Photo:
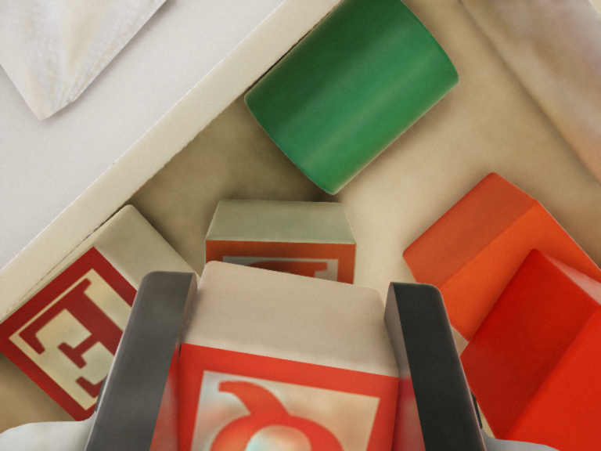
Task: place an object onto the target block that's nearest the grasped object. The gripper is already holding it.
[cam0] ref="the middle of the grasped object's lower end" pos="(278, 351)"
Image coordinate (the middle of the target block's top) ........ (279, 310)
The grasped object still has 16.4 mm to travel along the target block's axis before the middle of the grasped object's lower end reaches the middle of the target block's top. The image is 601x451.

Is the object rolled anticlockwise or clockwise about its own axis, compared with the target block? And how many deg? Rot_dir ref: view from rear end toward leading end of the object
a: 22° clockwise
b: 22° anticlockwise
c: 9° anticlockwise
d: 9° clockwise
d
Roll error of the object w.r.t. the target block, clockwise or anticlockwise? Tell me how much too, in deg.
9° clockwise
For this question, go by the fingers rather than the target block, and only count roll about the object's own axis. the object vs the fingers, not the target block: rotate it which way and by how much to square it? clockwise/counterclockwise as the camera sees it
counterclockwise, 8°
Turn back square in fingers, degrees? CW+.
-8°
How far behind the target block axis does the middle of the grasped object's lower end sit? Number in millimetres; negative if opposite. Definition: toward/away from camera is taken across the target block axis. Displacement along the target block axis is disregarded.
0
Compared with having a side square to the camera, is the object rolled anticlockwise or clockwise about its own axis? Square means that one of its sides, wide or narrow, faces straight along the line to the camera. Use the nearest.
Clockwise
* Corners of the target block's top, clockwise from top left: (203, 237), (358, 241), (349, 378), (204, 375)
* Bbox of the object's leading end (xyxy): [181, 256, 381, 438]
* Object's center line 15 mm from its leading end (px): (277, 398)
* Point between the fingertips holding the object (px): (289, 324)
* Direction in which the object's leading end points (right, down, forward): [-0.02, -0.29, 0.96]
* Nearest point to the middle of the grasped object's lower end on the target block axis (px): (278, 350)
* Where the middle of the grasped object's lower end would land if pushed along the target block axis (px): (279, 312)
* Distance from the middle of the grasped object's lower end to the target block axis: 0 mm
